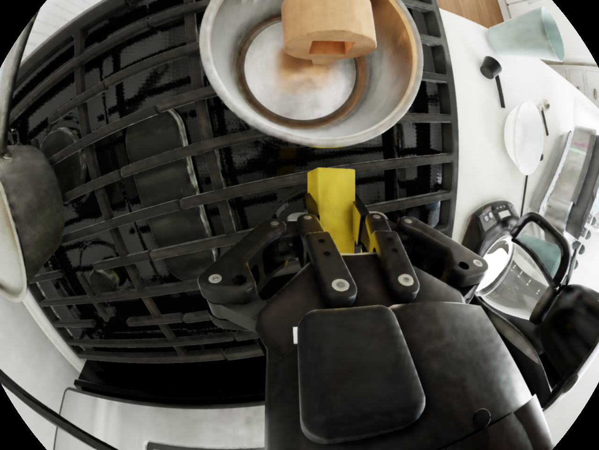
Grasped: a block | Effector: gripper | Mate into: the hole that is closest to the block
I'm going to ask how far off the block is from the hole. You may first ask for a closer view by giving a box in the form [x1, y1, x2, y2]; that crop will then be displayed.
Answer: [140, 0, 480, 340]
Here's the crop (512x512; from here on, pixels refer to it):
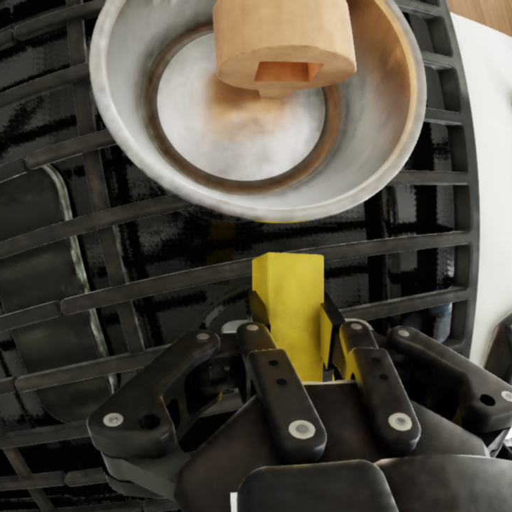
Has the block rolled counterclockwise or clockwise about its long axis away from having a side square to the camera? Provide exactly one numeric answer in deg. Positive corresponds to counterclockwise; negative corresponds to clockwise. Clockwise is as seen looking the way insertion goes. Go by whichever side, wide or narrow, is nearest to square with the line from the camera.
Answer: -19.6
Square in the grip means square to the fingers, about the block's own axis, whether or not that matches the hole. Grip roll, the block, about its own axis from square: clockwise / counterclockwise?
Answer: Clockwise
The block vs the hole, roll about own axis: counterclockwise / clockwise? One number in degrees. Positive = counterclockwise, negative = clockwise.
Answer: -9.6
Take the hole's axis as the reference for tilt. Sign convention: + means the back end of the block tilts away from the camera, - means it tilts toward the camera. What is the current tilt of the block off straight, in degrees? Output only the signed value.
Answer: -17.2
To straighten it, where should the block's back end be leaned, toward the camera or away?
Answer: It should be leaned away from the camera.
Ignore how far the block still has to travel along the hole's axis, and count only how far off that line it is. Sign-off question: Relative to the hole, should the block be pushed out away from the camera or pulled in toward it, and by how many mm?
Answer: Out away from the camera, 11 mm
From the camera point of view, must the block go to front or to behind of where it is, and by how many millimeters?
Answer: To behind, 11 mm
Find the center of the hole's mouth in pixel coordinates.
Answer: [286, 72]
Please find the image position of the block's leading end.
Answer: [286, 256]
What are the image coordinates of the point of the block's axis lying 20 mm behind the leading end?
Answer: [286, 298]
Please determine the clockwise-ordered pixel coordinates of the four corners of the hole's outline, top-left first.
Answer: [259, 61], [324, 63], [309, 82], [253, 81]
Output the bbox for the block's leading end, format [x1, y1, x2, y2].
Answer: [251, 251, 324, 260]
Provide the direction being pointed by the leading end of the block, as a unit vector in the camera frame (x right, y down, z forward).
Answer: [-0.01, -0.99, -0.11]
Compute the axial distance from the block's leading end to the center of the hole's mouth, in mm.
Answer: 94
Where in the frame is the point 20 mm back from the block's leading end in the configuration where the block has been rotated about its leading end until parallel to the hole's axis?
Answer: [287, 296]
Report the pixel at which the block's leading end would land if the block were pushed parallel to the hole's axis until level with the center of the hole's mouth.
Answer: [274, 65]
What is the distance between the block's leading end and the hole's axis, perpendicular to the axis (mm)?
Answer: 12
